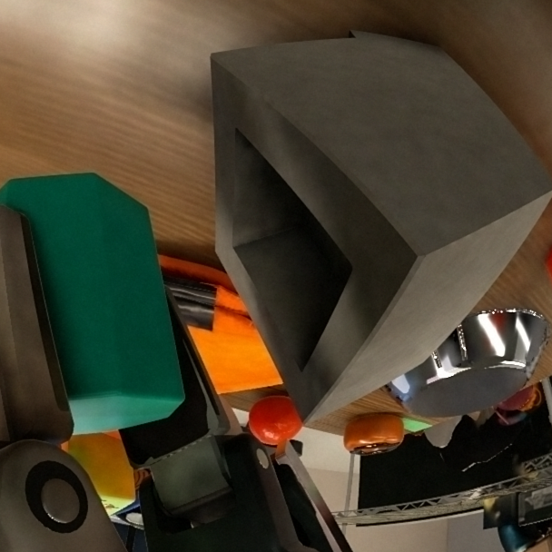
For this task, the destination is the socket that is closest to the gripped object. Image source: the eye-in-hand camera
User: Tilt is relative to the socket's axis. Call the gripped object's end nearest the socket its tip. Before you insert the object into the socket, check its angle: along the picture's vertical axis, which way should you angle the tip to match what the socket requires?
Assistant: Up
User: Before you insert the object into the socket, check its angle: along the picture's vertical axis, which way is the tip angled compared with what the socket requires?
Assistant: Down
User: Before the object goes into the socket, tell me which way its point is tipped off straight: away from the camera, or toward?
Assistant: Away
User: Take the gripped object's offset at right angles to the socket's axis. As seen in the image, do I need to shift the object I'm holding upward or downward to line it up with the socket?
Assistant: upward
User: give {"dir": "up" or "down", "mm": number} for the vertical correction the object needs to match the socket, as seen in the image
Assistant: {"dir": "up", "mm": 3.6}
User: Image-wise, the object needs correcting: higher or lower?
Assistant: Higher
